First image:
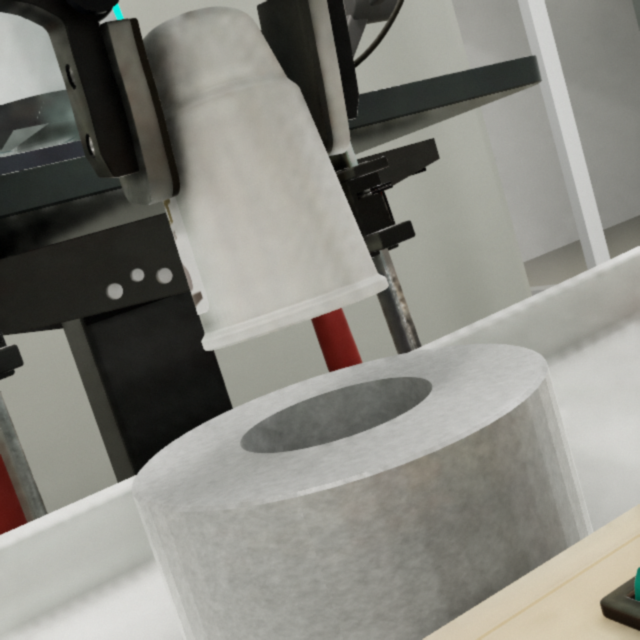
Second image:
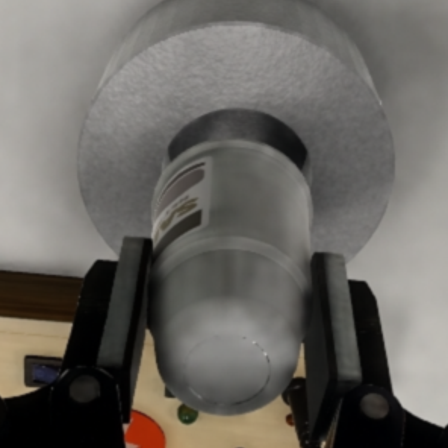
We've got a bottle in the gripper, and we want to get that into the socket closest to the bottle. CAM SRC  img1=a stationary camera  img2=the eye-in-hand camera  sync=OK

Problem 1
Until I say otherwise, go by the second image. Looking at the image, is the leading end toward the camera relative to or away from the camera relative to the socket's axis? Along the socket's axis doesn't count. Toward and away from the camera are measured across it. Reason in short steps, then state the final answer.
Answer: The second image: leading end at (232, 211), socket at (237, 177)
The first image: leading end at (297, 318), socket at (335, 412)
Let g be the gap along the axis, d the offset away from the second image's camera, and s the offset to the right in the second image
s ≈ -1.1 mm
In the second image it looks 9.5 mm out along the axis: 0.48 g + 0.88 d = 9.5
In the first image it looks 23.2 mm out along the axis: 0.97 g - 0.21 d + 0.12 s = 23.2
Solving: g = 23.6 mm, d = -2.1 mm
Answer: Toward
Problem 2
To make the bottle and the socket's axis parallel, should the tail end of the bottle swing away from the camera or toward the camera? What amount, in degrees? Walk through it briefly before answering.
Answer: Leading end at (232, 211)
50 mm back along its center line: (231, 312)
If it were straight, that would be at (229, 328)
The difference has a component of 14.7 px toward the camera
At about 3.52 px/mm, that's 14.7 / 3.52 = 4.2 mm
Its tail end leans asin(4.2 / 50) = 5° that way, so its leading end points away from the camera
Answer: Away, 5°
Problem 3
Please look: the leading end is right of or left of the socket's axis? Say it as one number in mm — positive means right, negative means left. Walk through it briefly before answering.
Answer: Leading end at (232, 211), socket at (237, 177)
Gap along the axis ≈ 23.6 mm
Pushed straight in, it lands at (233, 171)
Its miss has a component of 3.6 px left
Scale that way ≈ 3.23 px/mm
Offset = 3.6 / 3.23 = 1.1 mm
Answer: -1.1
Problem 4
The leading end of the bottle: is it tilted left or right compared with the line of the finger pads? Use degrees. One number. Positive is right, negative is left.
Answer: 1
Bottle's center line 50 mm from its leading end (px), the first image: (225, 112)
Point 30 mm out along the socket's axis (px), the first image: (297, 290)
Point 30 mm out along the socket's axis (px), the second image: (236, 230)
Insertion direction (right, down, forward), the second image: [-0.03, -0.50, 0.87]
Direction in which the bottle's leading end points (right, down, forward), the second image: [-0.05, -0.42, 0.90]
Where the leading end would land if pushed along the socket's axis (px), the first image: (327, 413)
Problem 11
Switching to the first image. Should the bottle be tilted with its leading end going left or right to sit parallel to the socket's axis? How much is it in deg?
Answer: Left, 2°
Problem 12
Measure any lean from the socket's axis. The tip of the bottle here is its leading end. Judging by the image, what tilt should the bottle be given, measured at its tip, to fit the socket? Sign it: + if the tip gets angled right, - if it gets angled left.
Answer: -2°
